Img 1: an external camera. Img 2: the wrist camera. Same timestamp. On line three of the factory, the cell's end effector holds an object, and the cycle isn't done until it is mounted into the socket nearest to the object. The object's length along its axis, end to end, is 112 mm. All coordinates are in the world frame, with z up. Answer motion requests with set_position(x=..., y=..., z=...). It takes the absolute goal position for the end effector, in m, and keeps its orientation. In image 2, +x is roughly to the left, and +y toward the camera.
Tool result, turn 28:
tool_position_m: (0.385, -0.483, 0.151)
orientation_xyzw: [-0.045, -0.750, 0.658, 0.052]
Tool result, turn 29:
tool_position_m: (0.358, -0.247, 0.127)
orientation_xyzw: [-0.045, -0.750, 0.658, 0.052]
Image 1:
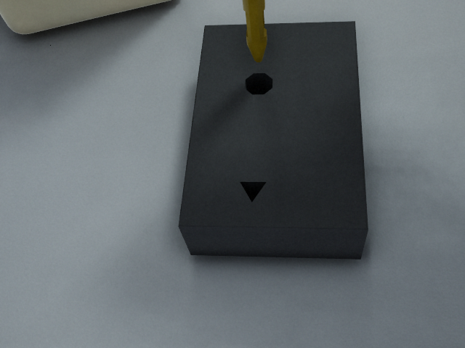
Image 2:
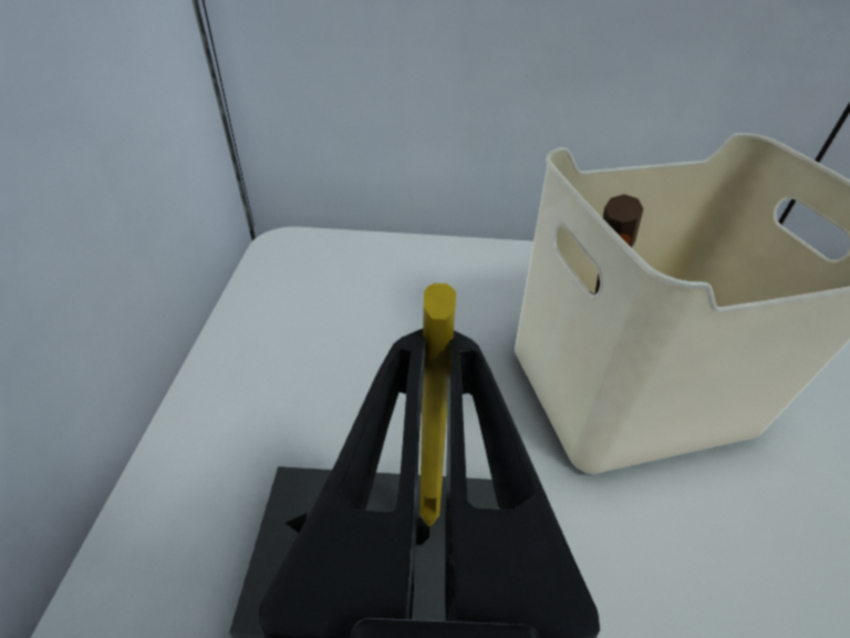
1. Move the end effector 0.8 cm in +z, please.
set_position(x=0.358, y=-0.247, z=0.135)
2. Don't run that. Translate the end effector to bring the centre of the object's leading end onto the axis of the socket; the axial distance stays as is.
set_position(x=0.363, y=-0.248, z=0.127)
